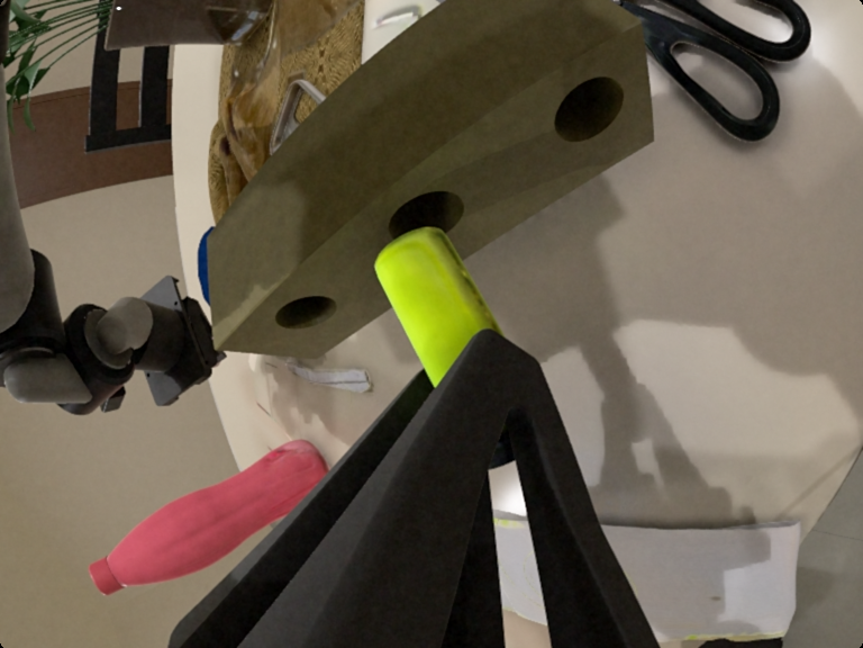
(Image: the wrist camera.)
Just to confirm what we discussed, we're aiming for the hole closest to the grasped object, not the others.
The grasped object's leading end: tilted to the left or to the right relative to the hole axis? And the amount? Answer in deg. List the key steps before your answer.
Leading end at (408, 248)
30 mm back along its center line: (474, 371)
If it were straight, that would be at (459, 375)
The difference has a component of 15.6 px to the right
At about 5.12 px/mm, that's 15.6 / 5.12 = 3.0 mm
Its rear end leans asin(3.0 / 30) = 6° that way, so its leading end points to the left
Answer: 6° left
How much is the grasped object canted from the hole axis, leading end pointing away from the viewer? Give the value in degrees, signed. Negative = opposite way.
-10
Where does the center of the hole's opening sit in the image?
(427, 219)
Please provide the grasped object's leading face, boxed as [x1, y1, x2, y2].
[372, 224, 442, 270]
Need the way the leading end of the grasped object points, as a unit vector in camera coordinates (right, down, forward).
[-0.46, -0.87, 0.19]
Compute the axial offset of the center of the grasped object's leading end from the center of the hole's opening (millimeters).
6.6
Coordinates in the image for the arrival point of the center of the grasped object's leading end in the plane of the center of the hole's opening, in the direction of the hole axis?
(399, 226)
